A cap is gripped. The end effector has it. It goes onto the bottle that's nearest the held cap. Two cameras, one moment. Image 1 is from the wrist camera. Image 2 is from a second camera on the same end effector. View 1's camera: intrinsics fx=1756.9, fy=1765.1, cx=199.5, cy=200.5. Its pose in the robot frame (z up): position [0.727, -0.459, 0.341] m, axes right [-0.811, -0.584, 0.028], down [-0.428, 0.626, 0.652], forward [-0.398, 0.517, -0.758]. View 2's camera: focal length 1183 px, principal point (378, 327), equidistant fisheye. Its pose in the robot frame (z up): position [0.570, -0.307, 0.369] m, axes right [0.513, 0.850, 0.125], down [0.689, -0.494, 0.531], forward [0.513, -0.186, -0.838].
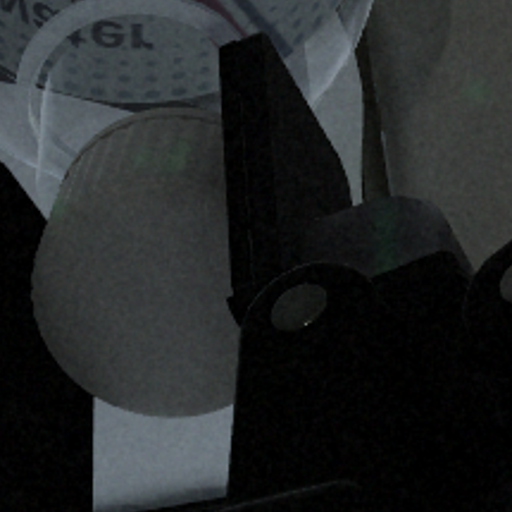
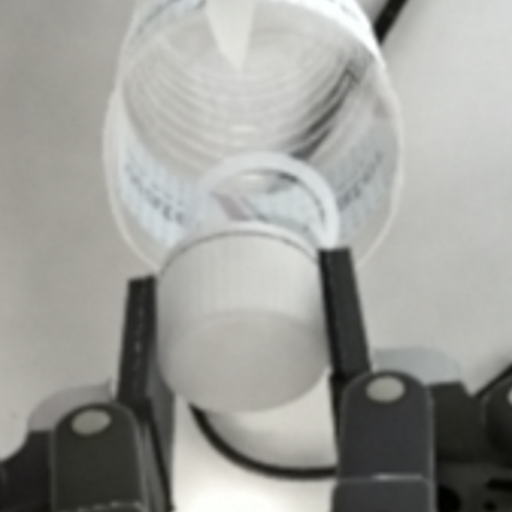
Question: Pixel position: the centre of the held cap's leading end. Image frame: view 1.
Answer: (181, 226)
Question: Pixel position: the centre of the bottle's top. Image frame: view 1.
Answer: (136, 190)
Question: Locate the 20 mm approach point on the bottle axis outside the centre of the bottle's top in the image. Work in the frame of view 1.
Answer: (137, 318)
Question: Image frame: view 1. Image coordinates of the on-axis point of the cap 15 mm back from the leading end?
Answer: (167, 290)
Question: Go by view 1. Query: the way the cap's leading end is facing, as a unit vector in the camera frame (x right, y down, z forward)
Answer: [0.09, -0.41, 0.91]
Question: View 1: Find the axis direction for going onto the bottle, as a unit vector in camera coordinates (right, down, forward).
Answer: [-0.03, -0.65, 0.76]
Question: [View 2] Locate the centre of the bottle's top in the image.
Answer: (265, 271)
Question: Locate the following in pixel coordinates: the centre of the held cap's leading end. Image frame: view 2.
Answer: (240, 280)
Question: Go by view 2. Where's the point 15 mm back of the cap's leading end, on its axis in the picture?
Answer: (243, 350)
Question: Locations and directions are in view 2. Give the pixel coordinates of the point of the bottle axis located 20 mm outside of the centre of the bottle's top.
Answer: (271, 334)
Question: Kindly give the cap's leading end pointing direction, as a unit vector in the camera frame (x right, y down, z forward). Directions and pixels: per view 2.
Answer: [-0.11, -0.76, 0.64]
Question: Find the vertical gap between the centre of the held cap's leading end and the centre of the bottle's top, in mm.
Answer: 5.9 mm
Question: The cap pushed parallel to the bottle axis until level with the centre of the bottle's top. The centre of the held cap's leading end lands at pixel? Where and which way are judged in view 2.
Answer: (239, 262)
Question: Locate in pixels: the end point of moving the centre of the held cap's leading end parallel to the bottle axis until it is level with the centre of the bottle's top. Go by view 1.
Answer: (180, 190)
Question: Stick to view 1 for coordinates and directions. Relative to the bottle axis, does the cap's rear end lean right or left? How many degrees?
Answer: left, 7 deg
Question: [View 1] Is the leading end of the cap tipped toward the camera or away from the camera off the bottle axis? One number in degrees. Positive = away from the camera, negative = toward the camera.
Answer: 16
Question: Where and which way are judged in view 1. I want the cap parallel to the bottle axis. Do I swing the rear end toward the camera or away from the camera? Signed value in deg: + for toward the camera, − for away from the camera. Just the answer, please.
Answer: -16
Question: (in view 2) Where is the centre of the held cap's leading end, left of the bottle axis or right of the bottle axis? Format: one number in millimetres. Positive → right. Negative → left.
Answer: -4.3
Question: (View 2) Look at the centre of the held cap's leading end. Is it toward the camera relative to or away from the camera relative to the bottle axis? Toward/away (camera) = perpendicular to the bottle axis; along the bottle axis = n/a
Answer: toward
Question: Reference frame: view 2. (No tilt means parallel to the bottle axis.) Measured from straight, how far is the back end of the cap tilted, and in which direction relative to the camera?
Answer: 18°, away from the camera
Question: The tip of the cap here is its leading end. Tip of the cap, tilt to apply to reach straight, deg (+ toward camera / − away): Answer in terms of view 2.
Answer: -18°
